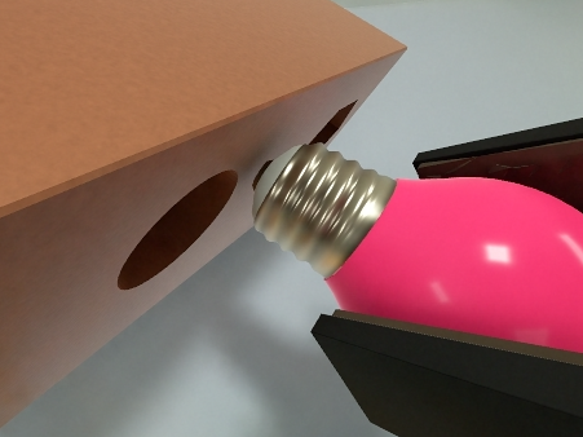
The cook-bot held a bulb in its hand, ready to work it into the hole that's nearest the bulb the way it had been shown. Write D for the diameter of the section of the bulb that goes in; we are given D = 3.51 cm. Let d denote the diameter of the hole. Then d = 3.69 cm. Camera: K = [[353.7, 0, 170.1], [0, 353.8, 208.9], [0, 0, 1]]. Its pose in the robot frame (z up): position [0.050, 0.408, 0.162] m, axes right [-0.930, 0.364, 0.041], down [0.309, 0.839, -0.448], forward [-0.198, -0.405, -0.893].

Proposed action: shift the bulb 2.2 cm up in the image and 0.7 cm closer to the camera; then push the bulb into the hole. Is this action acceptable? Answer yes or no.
No. That move goes the wrong way. Tilt the bulb's tail end 10° down in the image, pivoting on its leading end. Shift the bulb 2.2 cm down in the image and 0.7 cm closer to the camera. Then push it straight in.
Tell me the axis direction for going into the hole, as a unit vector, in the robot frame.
[0.36, -0.93, 0.00]
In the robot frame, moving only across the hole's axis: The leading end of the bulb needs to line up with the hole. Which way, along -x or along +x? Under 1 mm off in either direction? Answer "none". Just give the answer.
+x
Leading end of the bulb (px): (258, 172)
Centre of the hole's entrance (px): (181, 232)
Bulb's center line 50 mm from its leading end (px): (482, 302)
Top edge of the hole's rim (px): (237, 172)
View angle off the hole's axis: 76°
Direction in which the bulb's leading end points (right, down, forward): [-0.78, -0.53, 0.32]
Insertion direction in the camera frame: [-0.68, -0.67, 0.31]
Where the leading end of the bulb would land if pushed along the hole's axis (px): (252, 167)
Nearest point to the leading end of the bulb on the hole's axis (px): (187, 238)
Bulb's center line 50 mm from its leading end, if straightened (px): (451, 336)
